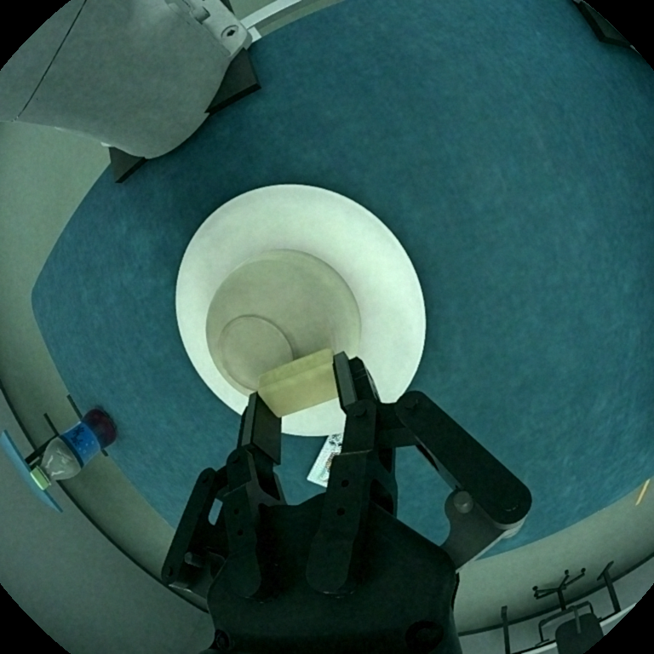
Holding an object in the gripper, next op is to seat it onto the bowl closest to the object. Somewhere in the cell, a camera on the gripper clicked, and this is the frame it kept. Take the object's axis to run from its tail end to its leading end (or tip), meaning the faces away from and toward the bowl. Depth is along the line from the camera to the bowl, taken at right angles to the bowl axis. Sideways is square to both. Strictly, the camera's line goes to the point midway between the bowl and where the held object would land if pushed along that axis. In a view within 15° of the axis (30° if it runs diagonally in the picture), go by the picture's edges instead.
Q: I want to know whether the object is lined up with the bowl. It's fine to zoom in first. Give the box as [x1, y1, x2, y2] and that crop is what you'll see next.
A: [120, 210, 400, 490]
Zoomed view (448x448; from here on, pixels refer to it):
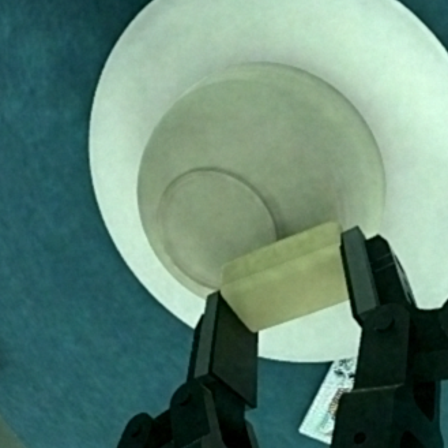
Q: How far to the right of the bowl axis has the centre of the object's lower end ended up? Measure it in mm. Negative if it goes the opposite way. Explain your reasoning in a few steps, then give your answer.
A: Leading end at [290, 262], bowl at [214, 234]
Gap along the axis ≈ 7.4 mm
Pushed straight on, it lands at [296, 253]
Its miss has a component of 76.1 px right
Scale that way ≈ 2.78 px/mm
Offset = 76.1 / 2.78 = 27.4 mm
=> 27.4
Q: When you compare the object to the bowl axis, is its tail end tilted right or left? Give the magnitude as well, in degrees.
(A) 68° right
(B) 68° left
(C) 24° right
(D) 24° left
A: C
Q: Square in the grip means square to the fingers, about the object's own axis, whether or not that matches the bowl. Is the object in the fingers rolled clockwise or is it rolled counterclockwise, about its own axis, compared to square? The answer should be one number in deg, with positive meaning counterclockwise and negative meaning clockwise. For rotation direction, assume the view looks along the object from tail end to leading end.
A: -6
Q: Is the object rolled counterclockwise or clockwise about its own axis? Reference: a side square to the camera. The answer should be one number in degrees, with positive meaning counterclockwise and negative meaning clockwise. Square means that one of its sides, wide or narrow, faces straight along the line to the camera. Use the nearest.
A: 21
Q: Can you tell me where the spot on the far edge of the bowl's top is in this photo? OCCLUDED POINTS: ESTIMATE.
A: [185, 275]
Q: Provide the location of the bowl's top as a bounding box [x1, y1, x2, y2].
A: [157, 169, 278, 291]
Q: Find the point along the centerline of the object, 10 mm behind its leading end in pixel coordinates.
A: [292, 284]
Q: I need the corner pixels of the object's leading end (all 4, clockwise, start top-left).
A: [218, 261], [336, 215], [360, 263], [251, 303]
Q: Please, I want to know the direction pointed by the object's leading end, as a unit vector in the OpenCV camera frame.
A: [-0.13, -0.56, 0.82]
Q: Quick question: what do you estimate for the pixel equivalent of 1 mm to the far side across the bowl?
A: 2.2
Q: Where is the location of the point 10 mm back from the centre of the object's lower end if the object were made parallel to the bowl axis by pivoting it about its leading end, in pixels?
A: [282, 277]
